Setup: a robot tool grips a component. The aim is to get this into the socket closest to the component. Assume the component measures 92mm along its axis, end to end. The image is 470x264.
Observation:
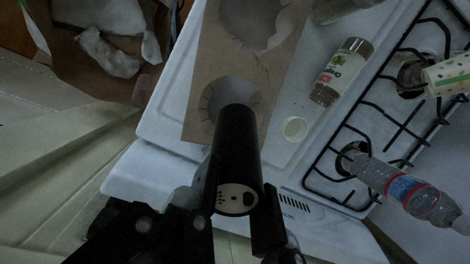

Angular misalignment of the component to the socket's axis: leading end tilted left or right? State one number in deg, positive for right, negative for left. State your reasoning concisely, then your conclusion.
Leading end at (236, 121)
50 mm back along its center line: (235, 153)
If it were straight, that would be at (247, 138)
The difference has a component of 11.2 px left
At about 1.28 px/mm, that's 11.2 / 1.28 = 8.8 mm
Its rear end leans asin(8.8 / 50) = 10° that way, so its leading end points right
=> 10

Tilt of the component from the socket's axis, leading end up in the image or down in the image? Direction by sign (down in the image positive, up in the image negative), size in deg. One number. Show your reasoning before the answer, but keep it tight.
Leading end at (236, 121)
50 mm back along its center line: (235, 153)
If it were straight, that would be at (247, 138)
The difference has a component of 16.0 px down in the image
At about 1.2 px/mm, that's 16.0 / 1.2 = 13.3 mm
Its rear end leans asin(13.3 / 50) = 15° that way, so its leading end points up in the image
=> -15

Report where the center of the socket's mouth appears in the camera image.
(232, 110)

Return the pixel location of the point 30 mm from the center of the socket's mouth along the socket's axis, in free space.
(236, 116)

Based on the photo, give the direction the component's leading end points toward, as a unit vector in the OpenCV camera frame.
[0.03, -0.56, 0.83]

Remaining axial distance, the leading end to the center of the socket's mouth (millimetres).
Unclear when looking along the axis: probably 21 to 44 mm. A look from the side would help.

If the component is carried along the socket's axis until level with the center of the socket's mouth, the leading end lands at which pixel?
(231, 112)
